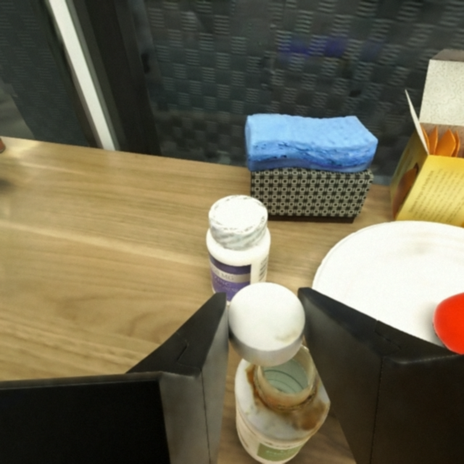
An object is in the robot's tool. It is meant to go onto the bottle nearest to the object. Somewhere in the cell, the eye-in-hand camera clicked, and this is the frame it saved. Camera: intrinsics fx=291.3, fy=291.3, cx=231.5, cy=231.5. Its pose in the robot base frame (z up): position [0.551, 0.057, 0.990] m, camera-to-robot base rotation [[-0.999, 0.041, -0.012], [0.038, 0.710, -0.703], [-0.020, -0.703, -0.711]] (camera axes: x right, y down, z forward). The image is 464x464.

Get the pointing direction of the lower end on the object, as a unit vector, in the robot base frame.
[-0.02, 0.06, -1.00]

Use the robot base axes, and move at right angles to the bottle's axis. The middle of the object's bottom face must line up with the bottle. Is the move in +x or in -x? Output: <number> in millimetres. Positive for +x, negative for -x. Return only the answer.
-9.3

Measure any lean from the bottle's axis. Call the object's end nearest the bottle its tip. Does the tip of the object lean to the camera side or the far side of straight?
It leans to the camera side, by 3°.

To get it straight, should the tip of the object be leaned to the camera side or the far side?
Lean it 3° to the far side.

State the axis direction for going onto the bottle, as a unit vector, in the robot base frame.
[0.00, 0.00, -1.00]

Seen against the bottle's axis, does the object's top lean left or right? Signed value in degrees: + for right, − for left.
-3

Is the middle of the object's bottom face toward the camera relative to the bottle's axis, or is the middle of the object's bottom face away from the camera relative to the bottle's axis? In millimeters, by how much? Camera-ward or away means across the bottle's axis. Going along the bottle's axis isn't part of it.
Away, 3.3 mm

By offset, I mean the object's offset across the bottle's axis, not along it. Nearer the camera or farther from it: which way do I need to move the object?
Nearer the camera.
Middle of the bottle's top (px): (287, 366)
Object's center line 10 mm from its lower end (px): (265, 313)
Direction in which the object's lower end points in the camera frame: [0.05, 0.75, 0.67]
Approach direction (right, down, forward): [0.02, 0.70, 0.71]
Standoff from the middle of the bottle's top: 18.1 mm
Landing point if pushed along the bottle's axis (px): (262, 349)
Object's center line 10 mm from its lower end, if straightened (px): (266, 315)
